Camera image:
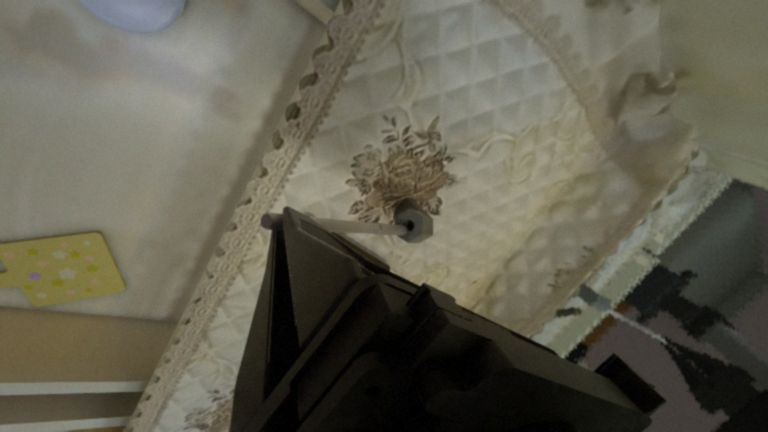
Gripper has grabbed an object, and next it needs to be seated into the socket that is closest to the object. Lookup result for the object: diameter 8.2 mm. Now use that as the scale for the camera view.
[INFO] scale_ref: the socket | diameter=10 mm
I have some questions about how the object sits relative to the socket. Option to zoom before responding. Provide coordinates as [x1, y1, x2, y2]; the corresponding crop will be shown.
[360, 180, 460, 280]
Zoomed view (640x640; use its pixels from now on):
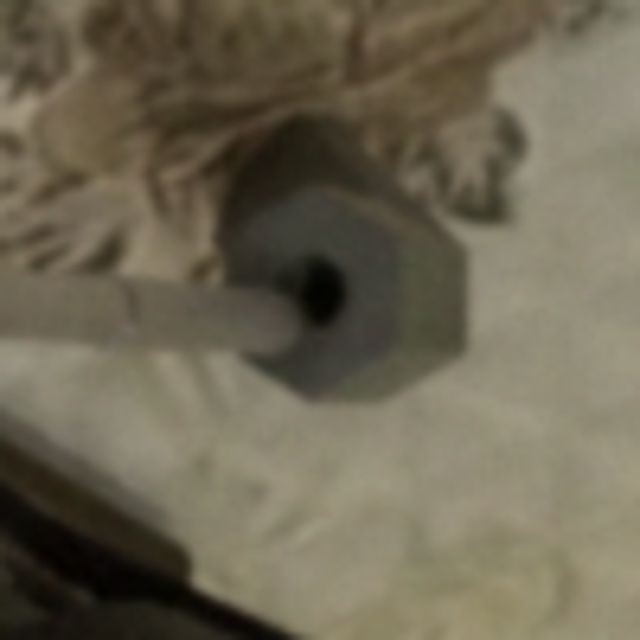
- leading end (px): x=270, y=322
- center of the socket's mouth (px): x=308, y=292
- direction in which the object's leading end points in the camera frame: [0.41, 0.07, 0.91]
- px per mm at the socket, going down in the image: 7.7
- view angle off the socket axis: 20 deg
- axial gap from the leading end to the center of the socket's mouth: 3 mm
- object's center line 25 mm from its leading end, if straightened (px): x=193, y=316
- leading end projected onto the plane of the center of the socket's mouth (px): x=277, y=323
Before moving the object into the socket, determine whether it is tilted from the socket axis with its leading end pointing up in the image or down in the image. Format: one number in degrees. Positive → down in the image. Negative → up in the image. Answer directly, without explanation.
0
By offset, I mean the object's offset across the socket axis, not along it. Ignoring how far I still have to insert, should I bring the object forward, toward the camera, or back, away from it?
I should bring it forward.
